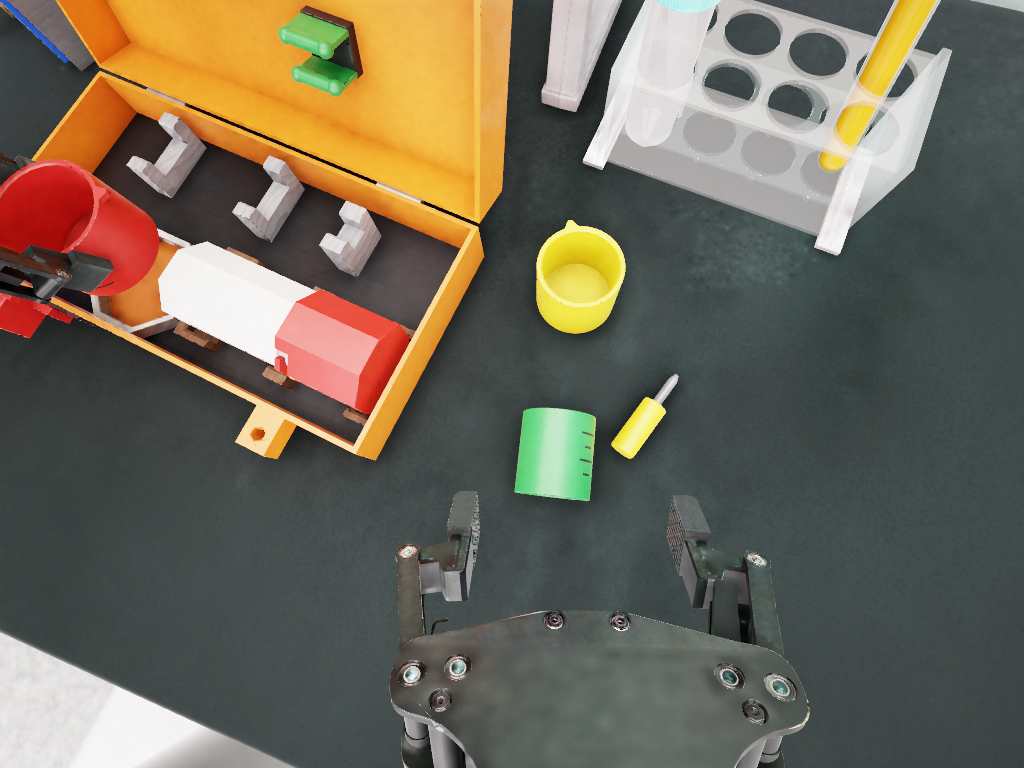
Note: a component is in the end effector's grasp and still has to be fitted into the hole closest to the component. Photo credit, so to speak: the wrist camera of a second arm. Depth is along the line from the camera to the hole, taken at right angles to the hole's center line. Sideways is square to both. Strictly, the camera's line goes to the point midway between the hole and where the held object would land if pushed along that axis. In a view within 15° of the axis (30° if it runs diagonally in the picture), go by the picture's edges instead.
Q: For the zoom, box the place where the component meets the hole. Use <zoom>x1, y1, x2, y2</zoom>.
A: <zoom>30, 160, 270, 400</zoom>
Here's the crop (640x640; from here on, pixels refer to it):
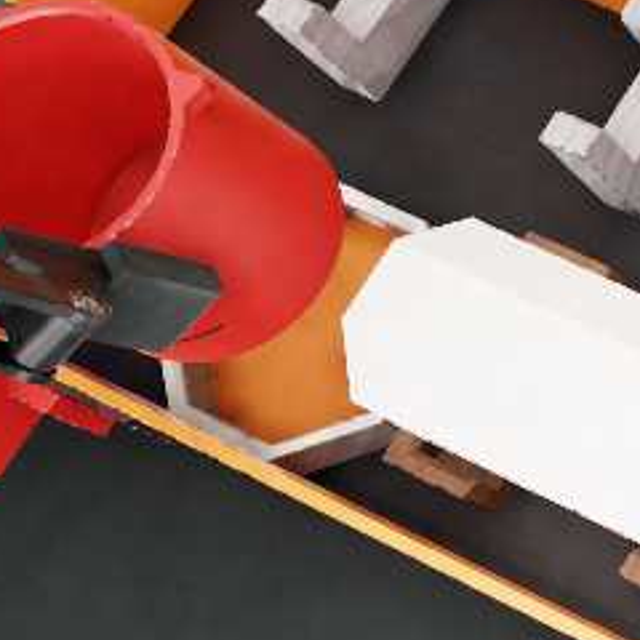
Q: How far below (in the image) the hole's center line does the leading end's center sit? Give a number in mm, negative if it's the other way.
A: -5.5
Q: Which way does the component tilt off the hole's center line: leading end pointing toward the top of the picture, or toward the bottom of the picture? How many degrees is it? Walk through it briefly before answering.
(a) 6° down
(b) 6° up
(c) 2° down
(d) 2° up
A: Leading end at [217, 239]
30 mm back along its center line: [91, 167]
If it were straight, that would be at [92, 162]
The difference has a component of 4.5 px toward the bottom of the picture
At about 5.38 px/mm, that's 4.5 / 5.38 = 0.8 mm
Its tail end leans asin(0.8 / 30) = 2° that way, so its leading end points toward the top of the picture
Answer: d
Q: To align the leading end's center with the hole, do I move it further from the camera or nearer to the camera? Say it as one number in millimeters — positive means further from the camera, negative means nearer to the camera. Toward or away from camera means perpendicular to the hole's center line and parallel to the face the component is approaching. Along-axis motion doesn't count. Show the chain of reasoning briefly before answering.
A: Leading end at [217, 239], hole at [297, 316]
Gap along the axis ≈ 30.9 mm
Pushed straight in, it lands at [322, 303]
Its miss has a component of 11.6 px nearer to the camera
Scale that way ≈ 3.74 px/mm
Offset = 11.6 / 3.74 = 3.1 mm
Answer: 3.1
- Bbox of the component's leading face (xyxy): [88, 119, 345, 363]
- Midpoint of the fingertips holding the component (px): [105, 183]
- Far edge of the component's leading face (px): [119, 180]
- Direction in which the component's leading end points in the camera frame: [0.04, 0.20, 0.98]
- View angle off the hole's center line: 44°
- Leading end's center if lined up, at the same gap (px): [189, 253]
